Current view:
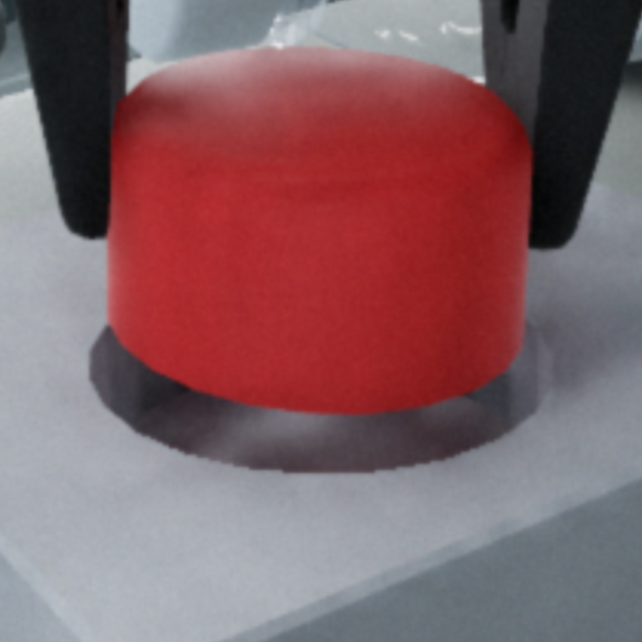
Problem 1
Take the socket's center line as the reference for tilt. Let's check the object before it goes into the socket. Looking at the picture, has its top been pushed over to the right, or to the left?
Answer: Right
